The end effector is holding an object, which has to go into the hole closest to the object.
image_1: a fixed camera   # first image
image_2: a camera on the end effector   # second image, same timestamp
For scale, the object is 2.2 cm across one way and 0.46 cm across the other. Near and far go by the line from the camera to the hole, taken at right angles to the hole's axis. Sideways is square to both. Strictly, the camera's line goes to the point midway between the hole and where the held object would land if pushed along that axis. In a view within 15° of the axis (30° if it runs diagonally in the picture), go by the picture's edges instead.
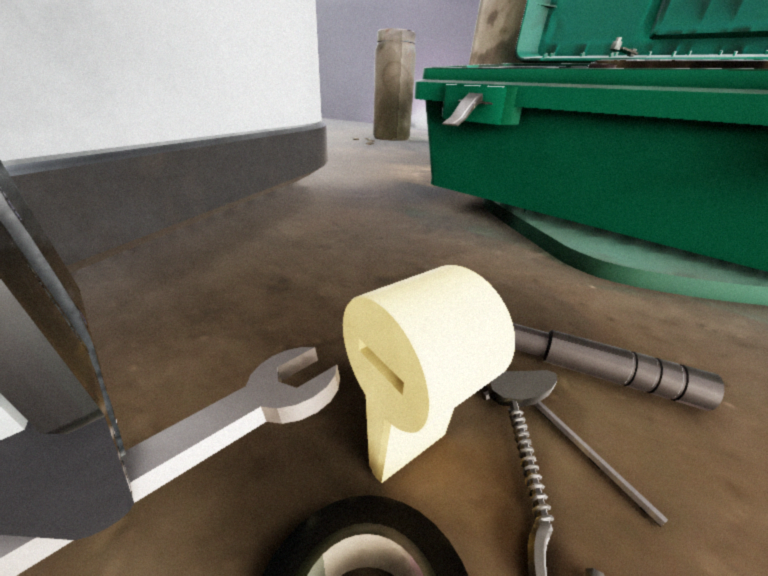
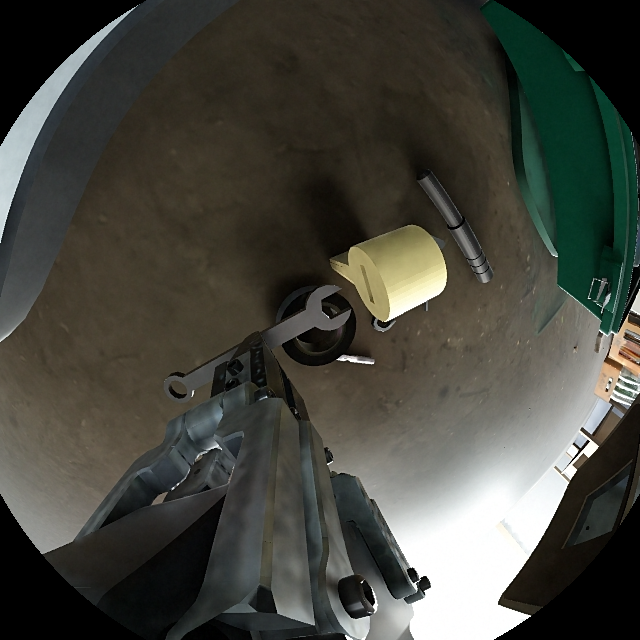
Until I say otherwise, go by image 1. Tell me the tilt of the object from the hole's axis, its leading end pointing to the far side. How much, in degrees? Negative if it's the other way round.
1

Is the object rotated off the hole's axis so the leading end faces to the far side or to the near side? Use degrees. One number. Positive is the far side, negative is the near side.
1

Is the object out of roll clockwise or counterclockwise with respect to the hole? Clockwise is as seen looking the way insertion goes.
counterclockwise

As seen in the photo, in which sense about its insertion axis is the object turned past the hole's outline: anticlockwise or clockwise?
anticlockwise

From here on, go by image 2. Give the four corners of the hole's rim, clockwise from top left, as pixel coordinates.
[359, 264], [364, 266], [374, 304], [370, 301]

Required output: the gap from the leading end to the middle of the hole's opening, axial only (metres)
0.016 m

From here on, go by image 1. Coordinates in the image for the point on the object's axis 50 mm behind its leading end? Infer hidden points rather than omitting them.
[88, 499]

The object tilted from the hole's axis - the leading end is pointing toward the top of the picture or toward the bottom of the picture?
up

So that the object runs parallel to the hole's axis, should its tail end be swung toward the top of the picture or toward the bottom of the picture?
up

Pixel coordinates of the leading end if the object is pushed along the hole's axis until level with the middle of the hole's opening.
[375, 339]

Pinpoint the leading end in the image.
[327, 362]

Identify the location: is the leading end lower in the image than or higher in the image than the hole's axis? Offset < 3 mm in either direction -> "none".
higher

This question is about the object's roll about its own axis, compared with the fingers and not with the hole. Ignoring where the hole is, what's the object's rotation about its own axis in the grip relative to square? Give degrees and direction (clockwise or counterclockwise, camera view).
10° counterclockwise

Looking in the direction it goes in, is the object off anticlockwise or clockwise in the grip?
anticlockwise

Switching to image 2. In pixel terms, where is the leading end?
[345, 298]

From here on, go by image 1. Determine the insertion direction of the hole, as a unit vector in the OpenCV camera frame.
[0.80, -0.28, 0.53]

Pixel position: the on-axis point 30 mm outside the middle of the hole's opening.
[283, 414]

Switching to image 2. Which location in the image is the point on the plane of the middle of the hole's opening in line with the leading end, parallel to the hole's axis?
[373, 285]

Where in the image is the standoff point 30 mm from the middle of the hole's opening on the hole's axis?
[316, 307]

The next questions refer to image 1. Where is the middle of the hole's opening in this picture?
[379, 364]

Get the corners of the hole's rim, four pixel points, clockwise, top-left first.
[358, 337], [404, 382], [402, 395], [358, 350]

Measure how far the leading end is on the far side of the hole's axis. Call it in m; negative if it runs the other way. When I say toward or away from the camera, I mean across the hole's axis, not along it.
-0.005

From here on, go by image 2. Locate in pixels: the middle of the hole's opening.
[367, 284]

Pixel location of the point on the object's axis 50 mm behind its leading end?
[254, 346]
